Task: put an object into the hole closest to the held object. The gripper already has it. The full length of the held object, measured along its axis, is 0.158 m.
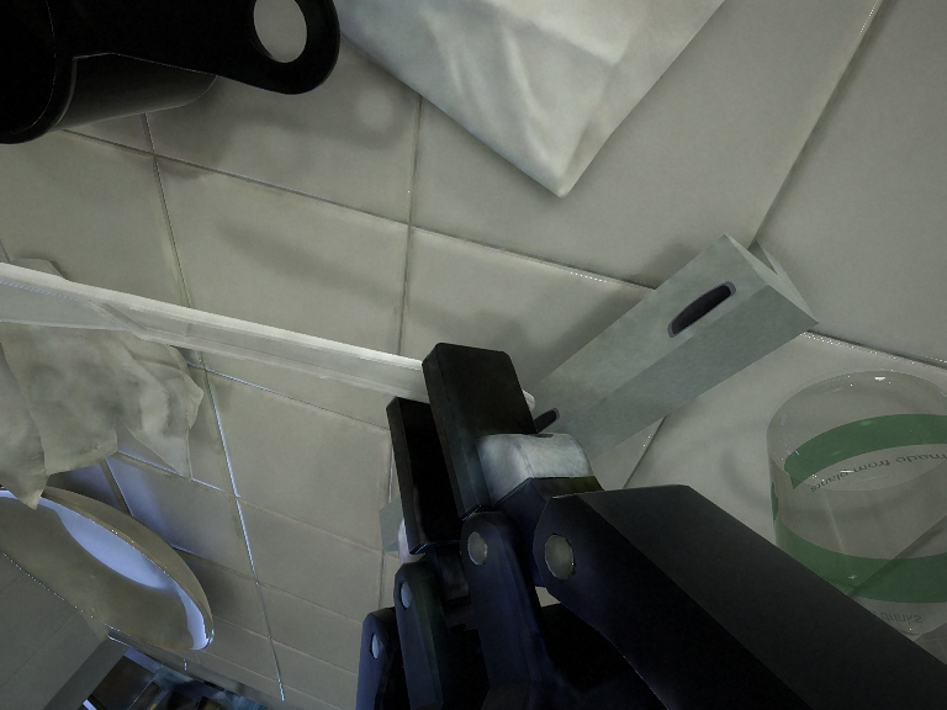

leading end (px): (532, 406)
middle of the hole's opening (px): (537, 425)
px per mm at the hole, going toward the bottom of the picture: 3.5
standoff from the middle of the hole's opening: 9 mm
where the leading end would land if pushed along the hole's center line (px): (554, 410)
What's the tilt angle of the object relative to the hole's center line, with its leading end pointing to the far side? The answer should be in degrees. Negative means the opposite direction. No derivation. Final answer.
-8
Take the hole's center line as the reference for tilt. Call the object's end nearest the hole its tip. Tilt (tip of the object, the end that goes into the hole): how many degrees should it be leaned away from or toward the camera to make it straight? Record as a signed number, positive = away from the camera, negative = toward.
8°
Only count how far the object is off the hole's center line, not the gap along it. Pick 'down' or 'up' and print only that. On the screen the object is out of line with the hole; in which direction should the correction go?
down
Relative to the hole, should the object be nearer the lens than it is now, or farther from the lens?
Farther
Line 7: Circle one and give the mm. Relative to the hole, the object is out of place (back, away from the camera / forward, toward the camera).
Forward, toward the camera, 5 mm
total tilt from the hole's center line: 8 degrees
